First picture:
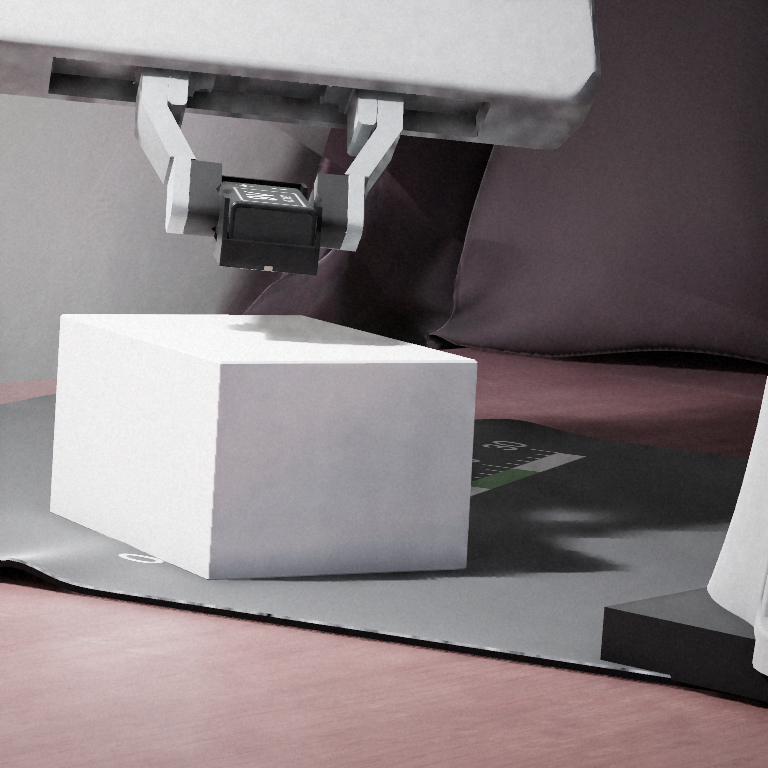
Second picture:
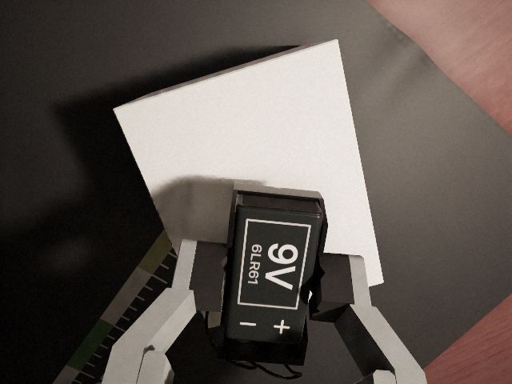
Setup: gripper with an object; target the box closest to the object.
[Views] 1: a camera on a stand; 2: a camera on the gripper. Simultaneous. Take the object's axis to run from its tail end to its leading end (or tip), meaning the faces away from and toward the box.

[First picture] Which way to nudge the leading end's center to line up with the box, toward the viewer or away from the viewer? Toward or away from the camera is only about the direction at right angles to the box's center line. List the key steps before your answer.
The first picture: leading end at [259, 256], box at [263, 336]
The second picture: leading end at [267, 259], box at [263, 206]
Let g be the gap along the axis, d the offset away from the first picture's camera, and s the offset to the right in the first picture
s ≈ -2.9 mm
In the first picture it looks 23.7 mm out along the axis: 0.99 g + 0.11 d = 23.7
In the second picture it looks 19.2 mm out along the axis: 0.4 g + 0.86 d - 0.31 s = 19.2
Solving: g = 22.8 mm, d = 10.7 mm
Answer: Toward
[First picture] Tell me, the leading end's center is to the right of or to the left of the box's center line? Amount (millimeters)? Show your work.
Leading end at [259, 256], box at [263, 336]
Gap along the axis ≈ 22.6 mm
Pushed straight on, it lands at [254, 331]
Its miss has a component of 9.6 px to the left
Scale that way ≈ 3.34 px/mm
Offset = 9.6 / 3.34 = 2.9 mm
Answer: Left, 2.9 mm
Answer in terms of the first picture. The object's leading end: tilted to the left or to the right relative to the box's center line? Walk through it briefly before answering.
Leading end at [259, 256]
20 mm back along its center line: [266, 191]
If it were straight, that would be at [263, 190]
The difference has a component of 3.1 px to the right
At about 3.34 px/mm, that's 3.1 / 3.34 = 0.9 mm
Its tail end leans asin(0.9 / 20) = 3° that way, so its leading end points to the left
Answer: Left
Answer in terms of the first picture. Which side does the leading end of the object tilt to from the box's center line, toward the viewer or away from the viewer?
Away
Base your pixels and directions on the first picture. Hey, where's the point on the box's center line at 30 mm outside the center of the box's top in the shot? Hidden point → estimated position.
[270, 236]
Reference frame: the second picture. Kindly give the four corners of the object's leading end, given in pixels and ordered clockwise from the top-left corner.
[234, 182], [319, 190], [296, 326], [222, 319]
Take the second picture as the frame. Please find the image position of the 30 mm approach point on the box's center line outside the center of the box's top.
[267, 242]
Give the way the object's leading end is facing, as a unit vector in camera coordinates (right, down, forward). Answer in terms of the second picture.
[0.00, -0.30, 0.95]
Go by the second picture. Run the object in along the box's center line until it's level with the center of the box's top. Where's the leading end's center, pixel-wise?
[264, 230]
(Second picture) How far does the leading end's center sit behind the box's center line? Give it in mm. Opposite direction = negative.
11.1
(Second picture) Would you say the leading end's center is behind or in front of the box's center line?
Behind
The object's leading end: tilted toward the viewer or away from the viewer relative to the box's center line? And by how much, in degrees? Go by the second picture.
Away, 4°
